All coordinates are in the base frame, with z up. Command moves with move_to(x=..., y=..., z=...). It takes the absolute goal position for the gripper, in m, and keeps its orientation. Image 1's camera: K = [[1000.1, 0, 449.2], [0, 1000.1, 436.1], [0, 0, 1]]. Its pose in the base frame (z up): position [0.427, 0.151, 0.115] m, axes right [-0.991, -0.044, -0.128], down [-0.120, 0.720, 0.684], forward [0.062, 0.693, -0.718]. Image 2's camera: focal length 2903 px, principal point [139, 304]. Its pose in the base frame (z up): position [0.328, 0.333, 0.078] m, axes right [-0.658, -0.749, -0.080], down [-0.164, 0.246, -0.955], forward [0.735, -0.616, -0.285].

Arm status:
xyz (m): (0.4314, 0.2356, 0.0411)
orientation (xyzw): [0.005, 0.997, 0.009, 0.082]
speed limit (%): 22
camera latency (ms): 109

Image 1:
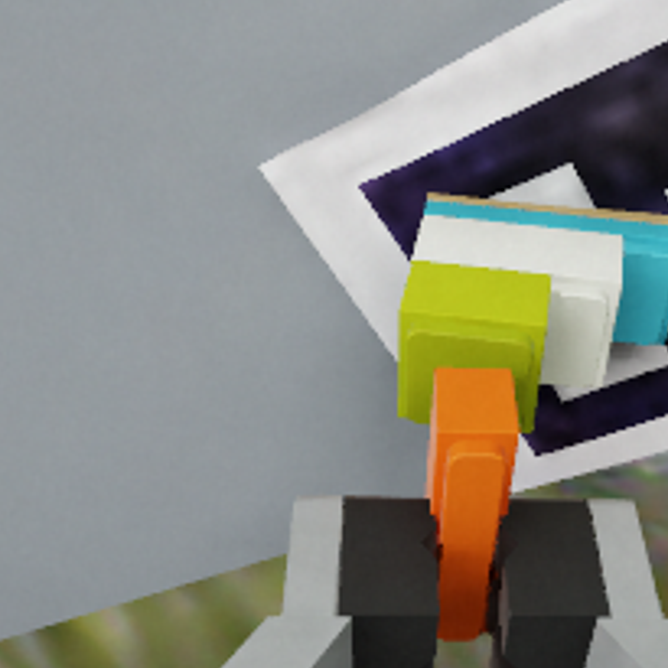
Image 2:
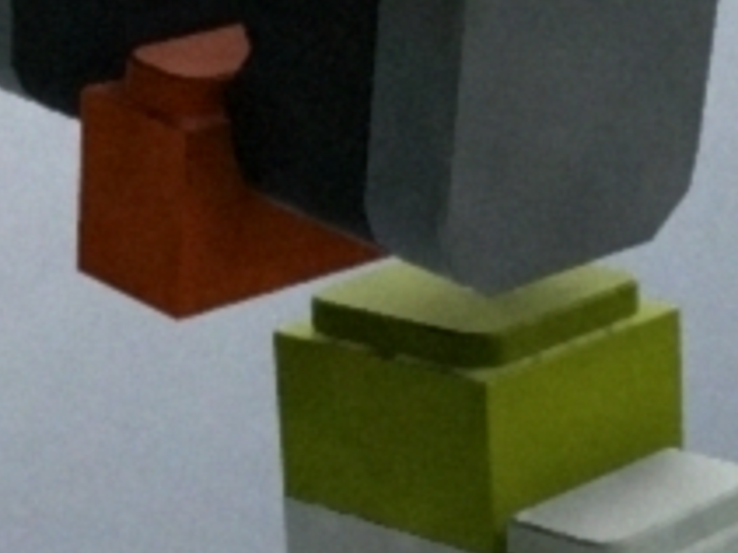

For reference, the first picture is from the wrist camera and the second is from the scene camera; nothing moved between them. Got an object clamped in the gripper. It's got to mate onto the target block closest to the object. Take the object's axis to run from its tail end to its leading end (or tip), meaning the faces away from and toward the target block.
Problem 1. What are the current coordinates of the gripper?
(0.4314, 0.2356, 0.0411)
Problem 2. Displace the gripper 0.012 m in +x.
move_to(x=0.4434, y=0.2356, z=0.0411)
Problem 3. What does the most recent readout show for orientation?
[0.005, 0.997, 0.009, 0.082]
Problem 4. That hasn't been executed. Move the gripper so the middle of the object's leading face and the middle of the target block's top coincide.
move_to(x=0.4320, y=0.2267, z=0.0357)
